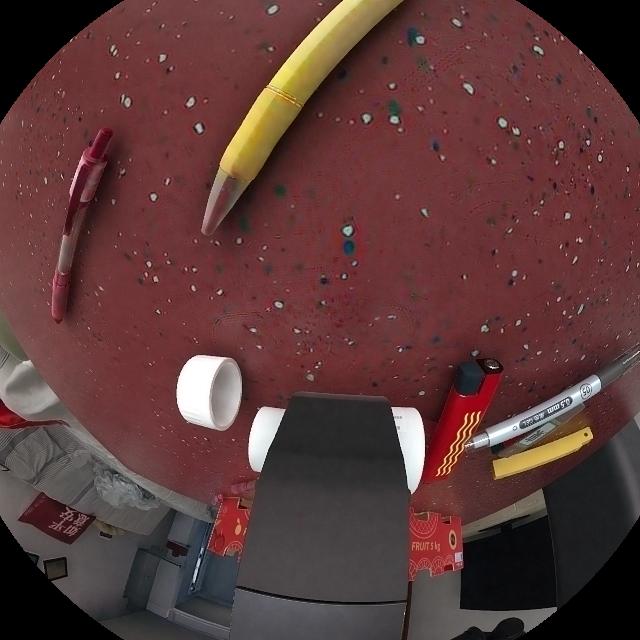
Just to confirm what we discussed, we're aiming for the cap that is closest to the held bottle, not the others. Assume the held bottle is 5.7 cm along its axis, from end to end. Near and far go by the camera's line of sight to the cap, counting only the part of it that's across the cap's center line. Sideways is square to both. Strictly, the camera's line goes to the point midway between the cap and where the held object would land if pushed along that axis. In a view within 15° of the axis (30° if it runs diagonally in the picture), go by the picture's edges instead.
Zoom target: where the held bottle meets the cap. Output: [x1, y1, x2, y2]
[150, 250, 480, 580]
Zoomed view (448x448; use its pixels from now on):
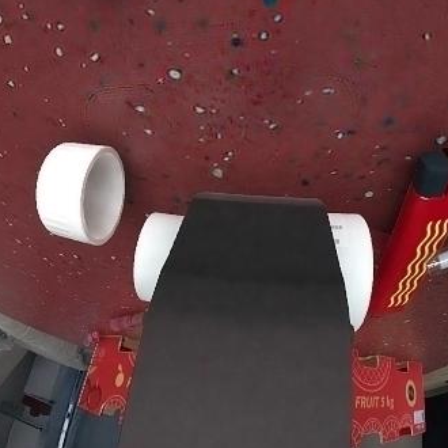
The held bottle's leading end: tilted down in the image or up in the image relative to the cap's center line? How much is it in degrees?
0°
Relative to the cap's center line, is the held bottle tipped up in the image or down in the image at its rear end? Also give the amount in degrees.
0°
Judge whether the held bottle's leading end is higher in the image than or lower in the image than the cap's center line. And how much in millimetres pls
lower, 15 mm
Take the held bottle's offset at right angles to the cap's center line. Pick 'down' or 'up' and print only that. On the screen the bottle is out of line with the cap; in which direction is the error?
down
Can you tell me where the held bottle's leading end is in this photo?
(151, 256)
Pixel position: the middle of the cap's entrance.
(105, 196)
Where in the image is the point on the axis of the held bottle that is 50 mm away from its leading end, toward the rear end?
(331, 273)
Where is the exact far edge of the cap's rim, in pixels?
(121, 202)
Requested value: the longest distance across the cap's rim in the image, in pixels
87 px
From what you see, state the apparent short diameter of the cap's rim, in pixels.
38 px
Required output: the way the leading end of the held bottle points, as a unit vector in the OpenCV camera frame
[-0.99, -0.05, 0.14]
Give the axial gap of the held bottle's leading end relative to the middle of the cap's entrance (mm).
16 mm
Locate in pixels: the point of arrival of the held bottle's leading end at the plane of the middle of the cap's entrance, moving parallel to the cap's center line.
(99, 246)
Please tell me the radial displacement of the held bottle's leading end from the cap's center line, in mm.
15 mm
